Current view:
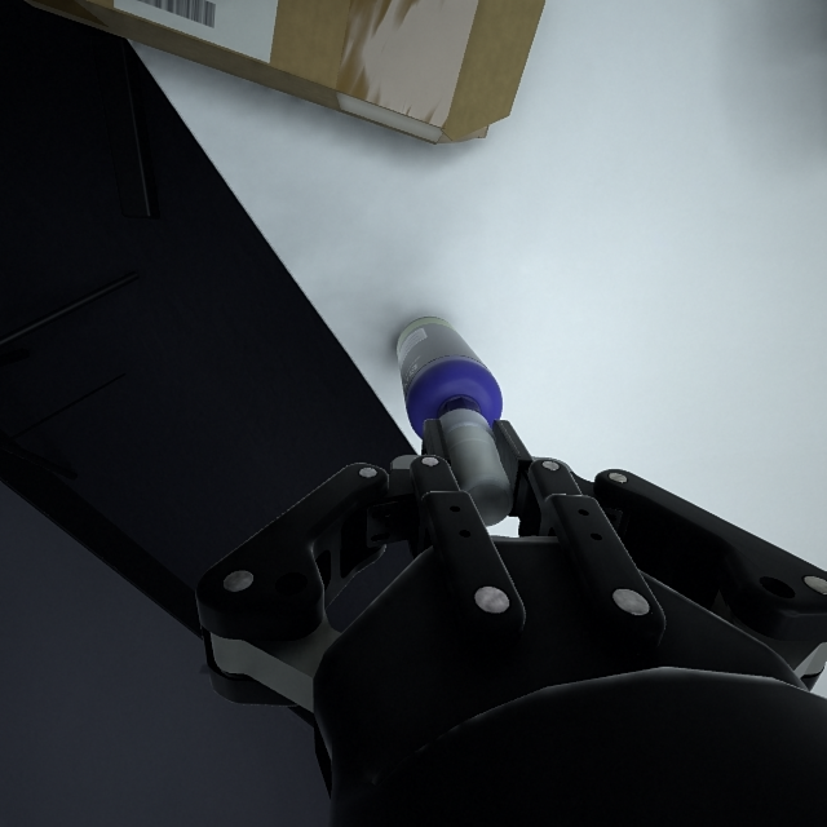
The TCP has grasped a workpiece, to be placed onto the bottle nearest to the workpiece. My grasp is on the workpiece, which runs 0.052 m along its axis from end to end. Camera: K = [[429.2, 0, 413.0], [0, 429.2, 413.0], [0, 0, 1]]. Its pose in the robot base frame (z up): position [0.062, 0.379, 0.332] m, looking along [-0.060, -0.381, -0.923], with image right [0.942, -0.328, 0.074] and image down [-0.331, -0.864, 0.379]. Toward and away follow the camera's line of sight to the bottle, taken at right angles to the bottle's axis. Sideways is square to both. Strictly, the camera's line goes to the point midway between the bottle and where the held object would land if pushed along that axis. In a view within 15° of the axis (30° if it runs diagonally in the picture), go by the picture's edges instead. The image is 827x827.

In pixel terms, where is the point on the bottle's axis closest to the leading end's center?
(470, 441)
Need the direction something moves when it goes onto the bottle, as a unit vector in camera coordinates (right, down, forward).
[-0.07, -0.38, 0.92]
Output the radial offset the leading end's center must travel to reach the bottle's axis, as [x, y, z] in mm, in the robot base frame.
[3.3, -3.8, 0.0]
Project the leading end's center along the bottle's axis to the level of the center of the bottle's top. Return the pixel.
(454, 420)
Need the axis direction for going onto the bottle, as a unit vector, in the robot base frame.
[0.00, 0.00, -1.00]
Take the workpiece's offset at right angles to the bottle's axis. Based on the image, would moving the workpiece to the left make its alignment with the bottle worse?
Yes
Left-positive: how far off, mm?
3.0 mm
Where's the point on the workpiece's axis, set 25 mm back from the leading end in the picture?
(470, 464)
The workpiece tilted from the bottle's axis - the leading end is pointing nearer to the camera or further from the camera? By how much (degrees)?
1 deg further
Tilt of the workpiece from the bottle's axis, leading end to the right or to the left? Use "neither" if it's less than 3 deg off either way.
neither
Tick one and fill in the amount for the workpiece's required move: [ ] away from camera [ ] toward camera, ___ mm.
Away from camera, 4.1 mm
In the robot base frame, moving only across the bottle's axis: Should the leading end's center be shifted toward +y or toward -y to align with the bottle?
-y
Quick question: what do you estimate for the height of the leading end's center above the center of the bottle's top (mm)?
16.6
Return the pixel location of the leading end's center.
(460, 436)
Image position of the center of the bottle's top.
(463, 425)
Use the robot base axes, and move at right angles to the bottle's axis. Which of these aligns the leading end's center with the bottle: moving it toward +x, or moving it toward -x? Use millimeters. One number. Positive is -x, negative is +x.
-3.3
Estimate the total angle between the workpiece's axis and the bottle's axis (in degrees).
2
